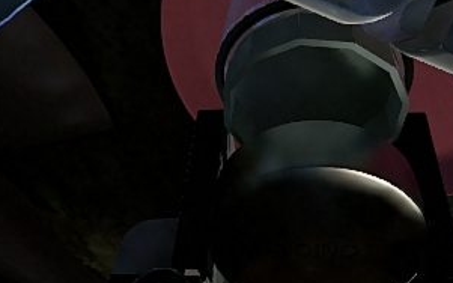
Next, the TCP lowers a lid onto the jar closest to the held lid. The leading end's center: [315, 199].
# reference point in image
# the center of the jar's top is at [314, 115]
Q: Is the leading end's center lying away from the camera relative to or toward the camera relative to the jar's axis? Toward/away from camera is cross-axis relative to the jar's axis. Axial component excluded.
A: away

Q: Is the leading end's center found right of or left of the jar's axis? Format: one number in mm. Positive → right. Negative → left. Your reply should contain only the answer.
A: -0.4

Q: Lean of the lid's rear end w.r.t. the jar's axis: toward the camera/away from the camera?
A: toward

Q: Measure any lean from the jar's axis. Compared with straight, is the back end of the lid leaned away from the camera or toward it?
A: Toward the camera

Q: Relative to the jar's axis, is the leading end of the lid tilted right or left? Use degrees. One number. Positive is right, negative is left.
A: -1

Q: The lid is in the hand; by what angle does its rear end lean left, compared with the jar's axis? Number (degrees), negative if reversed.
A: -1
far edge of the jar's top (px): [316, 173]
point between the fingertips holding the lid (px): [312, 126]
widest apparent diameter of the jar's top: 187 px
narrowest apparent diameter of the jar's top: 134 px
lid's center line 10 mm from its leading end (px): [317, 238]
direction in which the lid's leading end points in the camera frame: [0.03, -0.51, 0.86]
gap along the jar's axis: 6.6 mm
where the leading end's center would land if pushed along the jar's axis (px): [314, 175]
